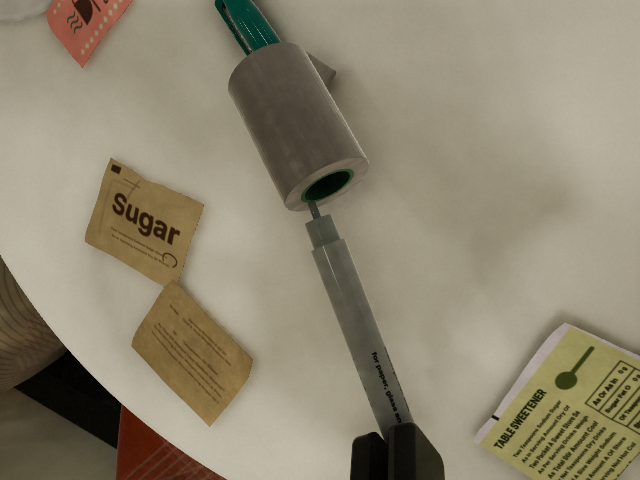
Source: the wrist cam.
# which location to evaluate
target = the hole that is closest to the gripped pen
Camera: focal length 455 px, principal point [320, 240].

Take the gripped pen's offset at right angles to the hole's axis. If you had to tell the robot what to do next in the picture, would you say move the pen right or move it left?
I'd say move it right.

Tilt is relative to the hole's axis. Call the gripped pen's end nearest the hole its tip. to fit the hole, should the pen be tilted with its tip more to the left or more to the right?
left

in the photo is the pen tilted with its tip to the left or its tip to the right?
right

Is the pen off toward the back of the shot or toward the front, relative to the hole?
Toward the front

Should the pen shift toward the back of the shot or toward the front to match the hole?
Toward the back

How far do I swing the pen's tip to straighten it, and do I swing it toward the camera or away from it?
11°, away from the camera
